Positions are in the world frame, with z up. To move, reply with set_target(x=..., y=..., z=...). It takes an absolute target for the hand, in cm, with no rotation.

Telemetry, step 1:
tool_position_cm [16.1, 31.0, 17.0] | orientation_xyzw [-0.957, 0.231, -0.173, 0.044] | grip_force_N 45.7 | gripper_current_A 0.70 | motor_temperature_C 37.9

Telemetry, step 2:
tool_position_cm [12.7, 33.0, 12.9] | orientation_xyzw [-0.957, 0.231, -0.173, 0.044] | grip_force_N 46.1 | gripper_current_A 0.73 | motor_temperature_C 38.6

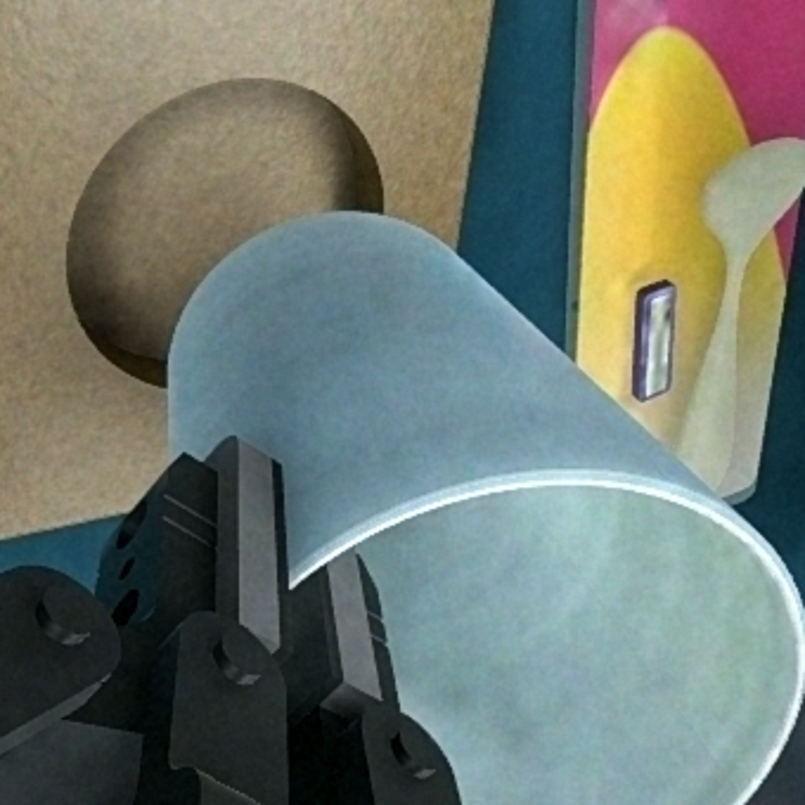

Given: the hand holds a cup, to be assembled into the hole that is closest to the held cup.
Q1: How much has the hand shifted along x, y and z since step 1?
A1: [-3.4, 2.0, -4.1]
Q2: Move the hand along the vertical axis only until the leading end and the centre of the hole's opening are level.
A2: set_target(x=12.7, y=33.0, z=9.5)
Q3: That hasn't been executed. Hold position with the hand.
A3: set_target(x=12.7, y=33.0, z=12.9)
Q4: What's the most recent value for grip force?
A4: 46.1 N
